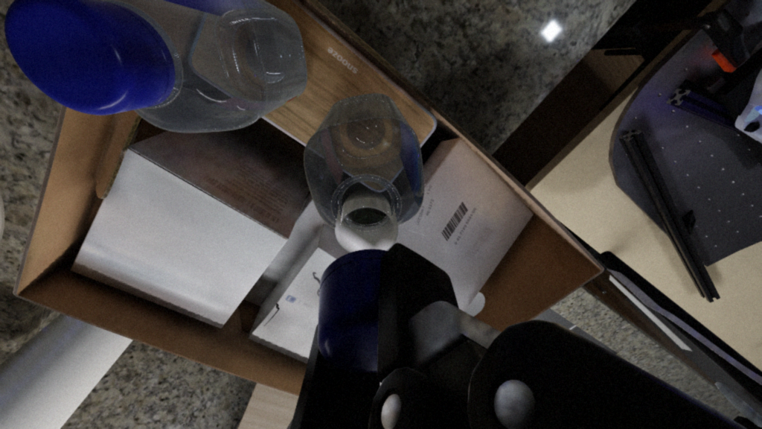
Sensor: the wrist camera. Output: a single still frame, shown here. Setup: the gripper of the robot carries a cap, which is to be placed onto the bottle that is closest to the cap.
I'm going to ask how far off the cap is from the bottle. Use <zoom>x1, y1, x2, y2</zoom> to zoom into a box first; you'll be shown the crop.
<zoom>230, 140, 480, 390</zoom>
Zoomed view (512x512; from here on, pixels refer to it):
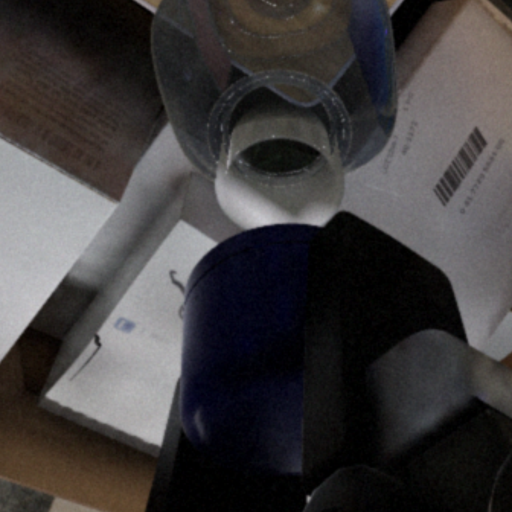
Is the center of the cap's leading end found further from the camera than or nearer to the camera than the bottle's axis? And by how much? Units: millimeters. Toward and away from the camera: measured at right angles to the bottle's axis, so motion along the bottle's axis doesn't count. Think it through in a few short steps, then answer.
Leading end at [281, 294], bottle at [280, 187]
Gap along the axis ≈ 24.9 mm
Pushed straight on, it lands at [281, 204]
Its miss has a component of 17.1 px further from the camera
Scale that way ≈ 4.24 px/mm
Offset = 17.1 / 4.24 = 4.0 mm
Answer: 4.0 mm further
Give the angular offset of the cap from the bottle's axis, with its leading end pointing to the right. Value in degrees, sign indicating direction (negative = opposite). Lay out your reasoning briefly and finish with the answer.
Leading end at [281, 294]
20 mm back along its center line: [295, 410]
If it were straight, that would be at [282, 403]
The difference has a component of 12.6 px to the right
At about 7.68 px/mm, that's 12.6 / 7.68 = 1.6 mm
Its rear end leans asin(1.6 / 20) = 5° that way, so its leading end points to the left
Answer: -5
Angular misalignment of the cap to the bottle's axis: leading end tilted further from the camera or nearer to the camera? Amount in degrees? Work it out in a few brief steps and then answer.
Leading end at [281, 294]
20 mm back along its center line: [295, 410]
If it were straight, that would be at [282, 403]
The difference has a component of 8.5 px further from the camera
At about 4.99 px/mm, that's 8.5 / 4.99 = 1.7 mm
Its rear end leans asin(1.7 / 20) = 5° that way, so its leading end points nearer to the camera
Answer: 5° nearer
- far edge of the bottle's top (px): [280, 239]
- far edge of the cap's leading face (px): [281, 353]
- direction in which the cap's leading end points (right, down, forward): [-0.13, -0.56, 0.82]
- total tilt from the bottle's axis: 7°
